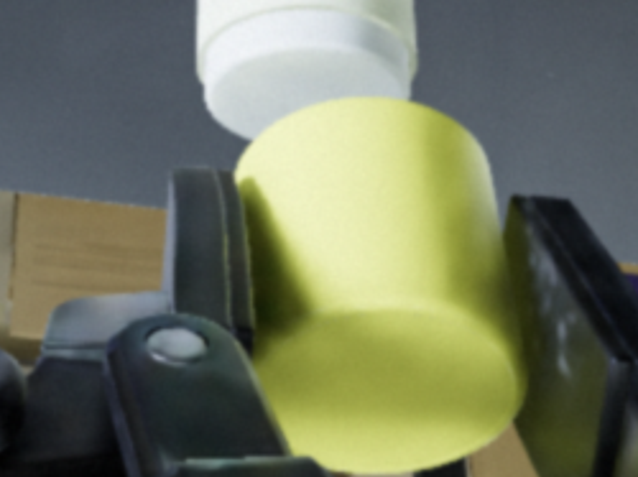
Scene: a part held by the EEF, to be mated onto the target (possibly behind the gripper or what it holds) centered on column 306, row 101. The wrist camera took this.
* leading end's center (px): [360, 188]
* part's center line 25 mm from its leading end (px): [378, 364]
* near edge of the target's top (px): [303, 45]
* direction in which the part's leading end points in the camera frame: [0.03, -0.62, 0.78]
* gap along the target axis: 10.1 mm
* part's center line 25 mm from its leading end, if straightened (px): [369, 395]
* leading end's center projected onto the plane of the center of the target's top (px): [357, 115]
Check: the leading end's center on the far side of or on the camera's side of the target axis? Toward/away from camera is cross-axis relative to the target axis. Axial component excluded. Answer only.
far side
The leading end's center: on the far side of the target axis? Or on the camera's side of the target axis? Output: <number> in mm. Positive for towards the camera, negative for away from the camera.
-3.5
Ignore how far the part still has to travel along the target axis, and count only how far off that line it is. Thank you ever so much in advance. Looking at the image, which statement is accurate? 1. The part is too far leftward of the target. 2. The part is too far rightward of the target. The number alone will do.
2
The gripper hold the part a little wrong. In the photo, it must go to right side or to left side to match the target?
Left side
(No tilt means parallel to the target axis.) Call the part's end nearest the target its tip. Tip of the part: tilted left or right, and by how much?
Left by 2°
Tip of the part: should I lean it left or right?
Right.
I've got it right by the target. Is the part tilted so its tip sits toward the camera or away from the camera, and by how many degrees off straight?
Tip away from the camera, 16°
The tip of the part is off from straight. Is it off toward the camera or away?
away
